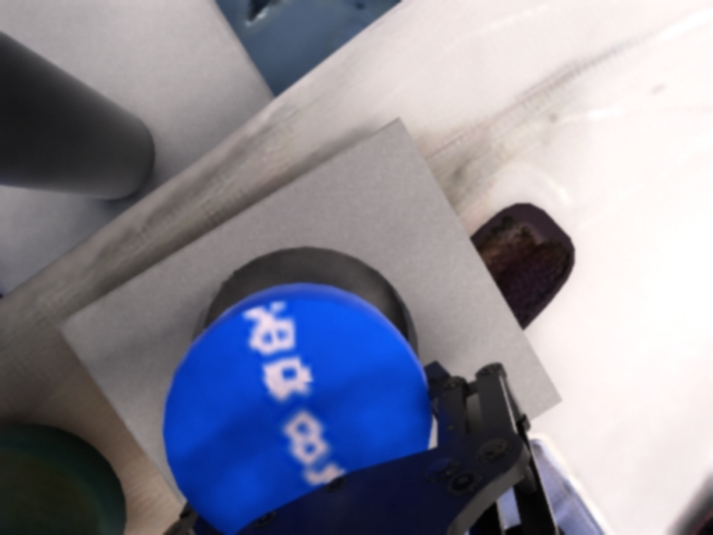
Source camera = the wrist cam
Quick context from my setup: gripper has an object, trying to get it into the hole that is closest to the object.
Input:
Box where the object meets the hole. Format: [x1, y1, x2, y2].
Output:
[120, 105, 550, 535]
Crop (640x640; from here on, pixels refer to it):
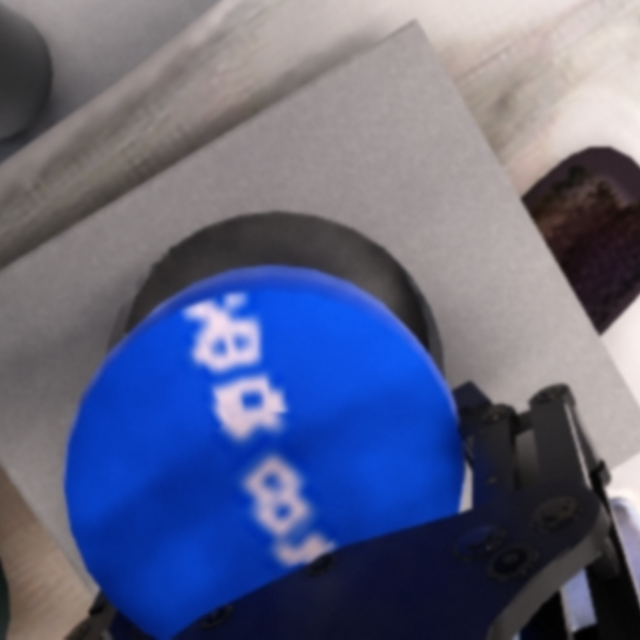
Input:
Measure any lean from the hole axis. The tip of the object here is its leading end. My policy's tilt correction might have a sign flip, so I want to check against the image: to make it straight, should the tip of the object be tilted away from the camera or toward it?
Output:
The tip should be tilted away from the camera.
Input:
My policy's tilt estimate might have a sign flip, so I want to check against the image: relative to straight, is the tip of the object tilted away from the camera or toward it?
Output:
The tip is tilted toward the camera.
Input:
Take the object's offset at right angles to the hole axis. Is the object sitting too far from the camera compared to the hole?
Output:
Yes
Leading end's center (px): (272, 433)
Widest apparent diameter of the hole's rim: 344 px
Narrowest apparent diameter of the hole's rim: 331 px
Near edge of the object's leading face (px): (280, 263)
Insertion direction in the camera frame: [-0.09, -0.08, 0.99]
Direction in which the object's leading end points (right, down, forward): [-0.08, -0.12, 0.99]
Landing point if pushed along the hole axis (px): (273, 416)
